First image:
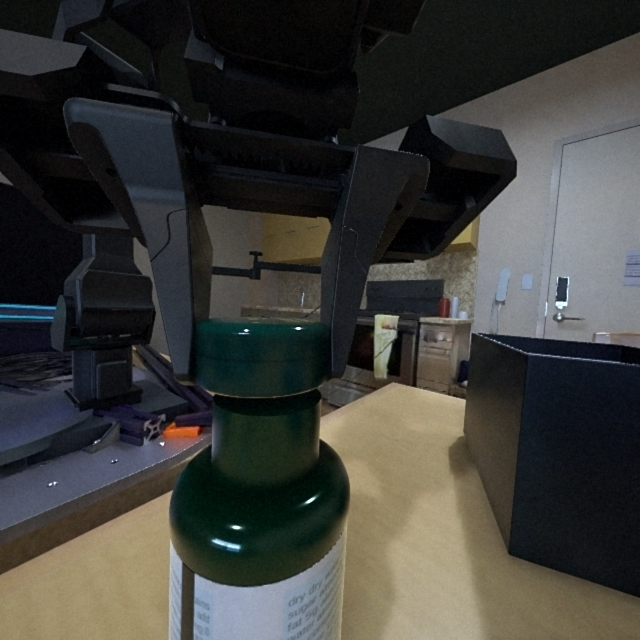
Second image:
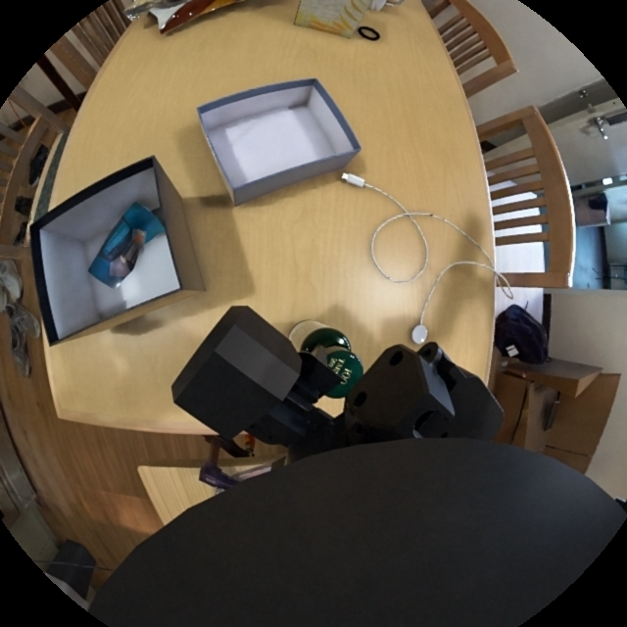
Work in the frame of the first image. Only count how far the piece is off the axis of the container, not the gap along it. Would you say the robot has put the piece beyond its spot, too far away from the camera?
Yes
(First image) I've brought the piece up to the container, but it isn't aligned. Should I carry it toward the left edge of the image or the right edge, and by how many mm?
The right edge, 2 mm
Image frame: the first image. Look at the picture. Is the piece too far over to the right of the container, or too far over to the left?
left
